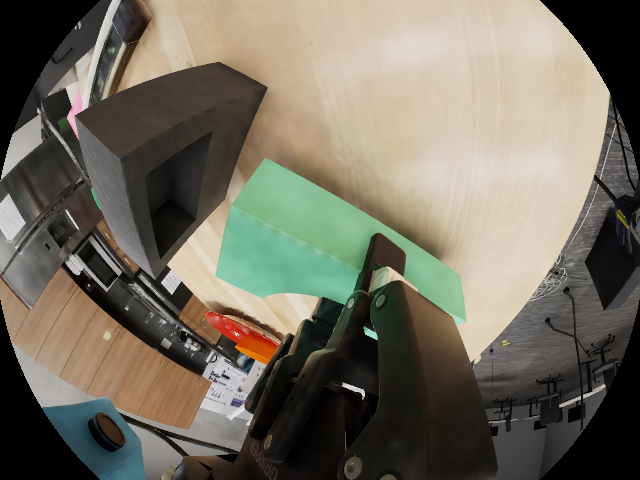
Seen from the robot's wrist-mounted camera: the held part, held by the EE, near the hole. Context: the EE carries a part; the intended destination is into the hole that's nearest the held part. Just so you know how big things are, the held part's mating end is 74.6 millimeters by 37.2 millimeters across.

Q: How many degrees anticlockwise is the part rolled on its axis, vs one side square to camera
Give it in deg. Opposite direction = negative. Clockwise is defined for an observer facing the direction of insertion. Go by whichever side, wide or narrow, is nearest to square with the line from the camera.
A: -34
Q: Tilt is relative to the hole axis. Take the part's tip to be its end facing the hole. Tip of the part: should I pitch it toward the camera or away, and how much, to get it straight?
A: Away, 2°
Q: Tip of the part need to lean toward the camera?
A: No
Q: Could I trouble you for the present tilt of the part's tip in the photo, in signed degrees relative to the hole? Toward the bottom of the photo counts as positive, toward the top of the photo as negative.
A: +8°
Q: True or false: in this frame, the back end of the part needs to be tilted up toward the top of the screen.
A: False
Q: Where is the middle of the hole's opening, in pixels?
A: [178, 204]
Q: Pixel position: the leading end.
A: [233, 224]
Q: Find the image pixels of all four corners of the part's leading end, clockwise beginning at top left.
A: [265, 157], [235, 234], [214, 276], [230, 206]
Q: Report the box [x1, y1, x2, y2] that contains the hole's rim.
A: [144, 130, 213, 260]
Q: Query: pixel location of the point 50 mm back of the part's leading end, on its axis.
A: [311, 263]
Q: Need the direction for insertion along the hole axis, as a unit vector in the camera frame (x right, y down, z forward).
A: [-0.81, -0.56, -0.20]
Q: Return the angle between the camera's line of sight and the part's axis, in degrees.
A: 84°
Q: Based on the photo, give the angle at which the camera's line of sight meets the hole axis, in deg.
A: 67°
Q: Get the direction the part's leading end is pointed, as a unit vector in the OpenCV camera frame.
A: [-0.86, -0.44, -0.26]
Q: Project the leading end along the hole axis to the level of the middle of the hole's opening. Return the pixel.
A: [189, 193]
